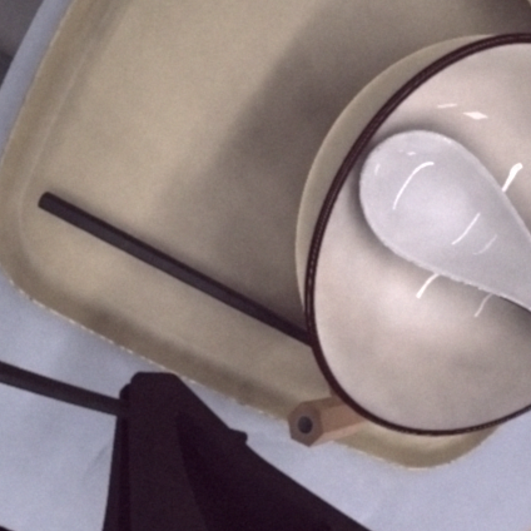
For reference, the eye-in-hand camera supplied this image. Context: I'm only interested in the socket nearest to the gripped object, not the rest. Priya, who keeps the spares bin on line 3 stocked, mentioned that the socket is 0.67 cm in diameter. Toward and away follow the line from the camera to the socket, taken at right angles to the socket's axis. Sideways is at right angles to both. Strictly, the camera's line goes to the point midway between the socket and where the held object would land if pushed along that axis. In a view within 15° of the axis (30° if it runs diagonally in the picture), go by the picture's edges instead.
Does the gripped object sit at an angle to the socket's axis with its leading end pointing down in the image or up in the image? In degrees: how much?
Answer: down, 18 degrees

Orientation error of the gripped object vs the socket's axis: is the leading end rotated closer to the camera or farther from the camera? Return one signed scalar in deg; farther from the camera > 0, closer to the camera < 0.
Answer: -5

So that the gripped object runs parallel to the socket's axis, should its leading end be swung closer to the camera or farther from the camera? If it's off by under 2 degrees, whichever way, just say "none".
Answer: farther

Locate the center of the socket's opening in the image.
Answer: [304, 425]

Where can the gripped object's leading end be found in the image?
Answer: [244, 438]

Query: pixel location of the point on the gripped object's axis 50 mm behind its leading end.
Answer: [93, 400]

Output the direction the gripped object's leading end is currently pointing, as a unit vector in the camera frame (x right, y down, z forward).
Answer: [0.79, 0.36, 0.50]

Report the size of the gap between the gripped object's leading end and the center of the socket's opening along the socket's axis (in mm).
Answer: 33.1 mm

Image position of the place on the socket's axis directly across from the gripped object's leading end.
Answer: [244, 438]

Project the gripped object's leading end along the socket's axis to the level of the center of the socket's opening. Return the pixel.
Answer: [304, 424]
